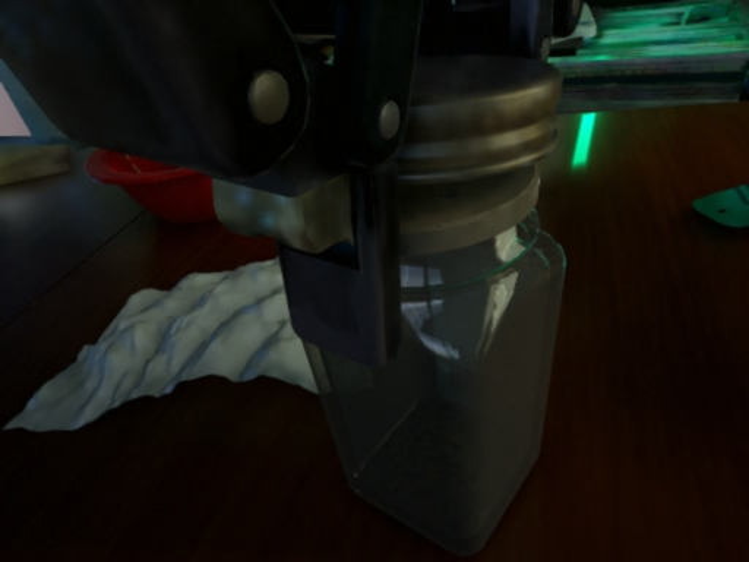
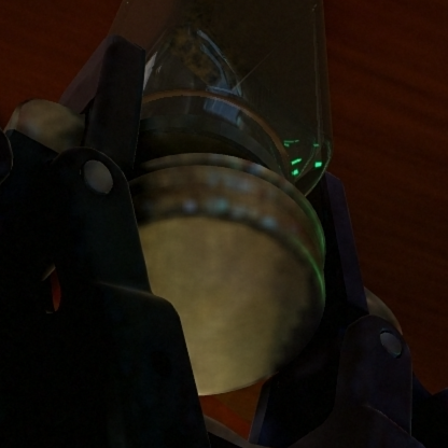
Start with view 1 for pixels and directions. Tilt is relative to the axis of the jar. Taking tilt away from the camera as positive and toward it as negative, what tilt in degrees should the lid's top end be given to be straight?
-4°
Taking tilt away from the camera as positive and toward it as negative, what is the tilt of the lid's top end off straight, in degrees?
+4°
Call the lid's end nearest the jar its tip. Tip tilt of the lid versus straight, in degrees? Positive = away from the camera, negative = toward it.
-4°
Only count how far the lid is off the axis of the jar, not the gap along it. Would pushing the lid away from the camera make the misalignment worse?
Yes
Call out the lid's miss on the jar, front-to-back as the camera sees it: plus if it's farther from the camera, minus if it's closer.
+4 mm
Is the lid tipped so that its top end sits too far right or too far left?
right
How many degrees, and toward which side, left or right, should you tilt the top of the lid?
5 degrees, left
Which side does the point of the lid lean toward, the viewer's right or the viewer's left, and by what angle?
The viewer's left, 5°
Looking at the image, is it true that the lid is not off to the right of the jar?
No
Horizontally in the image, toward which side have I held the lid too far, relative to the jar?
The right.
